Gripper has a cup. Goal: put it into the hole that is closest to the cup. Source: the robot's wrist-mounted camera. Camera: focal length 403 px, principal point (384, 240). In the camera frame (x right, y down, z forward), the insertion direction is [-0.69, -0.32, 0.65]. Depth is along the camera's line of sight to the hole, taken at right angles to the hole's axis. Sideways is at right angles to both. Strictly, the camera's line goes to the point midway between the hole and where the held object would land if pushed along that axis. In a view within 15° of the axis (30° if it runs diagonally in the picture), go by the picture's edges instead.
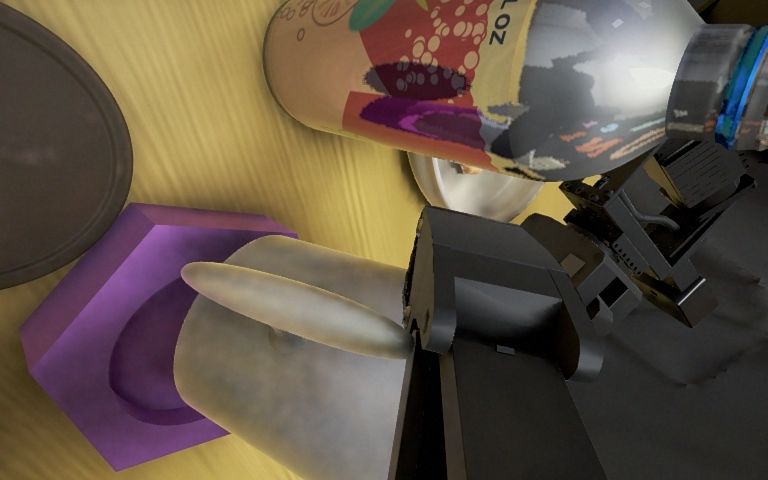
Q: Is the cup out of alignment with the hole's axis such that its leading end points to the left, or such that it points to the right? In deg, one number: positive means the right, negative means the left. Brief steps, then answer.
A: Leading end at (249, 318)
50 mm back along its center line: (349, 364)
If it were straight, that would be at (317, 381)
The difference has a component of 38.5 px to the right
At about 2.83 px/mm, that's 38.5 / 2.83 = 13.6 mm
Its rear end leans asin(13.6 / 50) = 16° that way, so its leading end points to the left
Answer: -16
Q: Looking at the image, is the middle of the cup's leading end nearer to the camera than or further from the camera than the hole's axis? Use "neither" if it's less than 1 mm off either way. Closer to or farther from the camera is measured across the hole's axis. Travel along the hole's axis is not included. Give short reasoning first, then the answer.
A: Leading end at (249, 318), hole at (213, 344)
Gap along the axis ≈ 15.0 mm
Pushed straight in, it lands at (233, 303)
Its miss has a component of 17.5 px nearer to the camera
Scale that way ≈ 1.73 px/mm
Offset = 17.5 / 1.73 = 10.1 mm
Answer: nearer
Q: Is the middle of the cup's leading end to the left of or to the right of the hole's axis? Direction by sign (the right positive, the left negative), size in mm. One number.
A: 17.9
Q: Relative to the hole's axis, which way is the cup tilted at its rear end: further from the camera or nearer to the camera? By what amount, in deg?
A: further, 14°
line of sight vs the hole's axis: 40°
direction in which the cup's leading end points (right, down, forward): [-0.89, -0.29, 0.34]
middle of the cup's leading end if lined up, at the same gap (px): (228, 361)
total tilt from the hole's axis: 21°
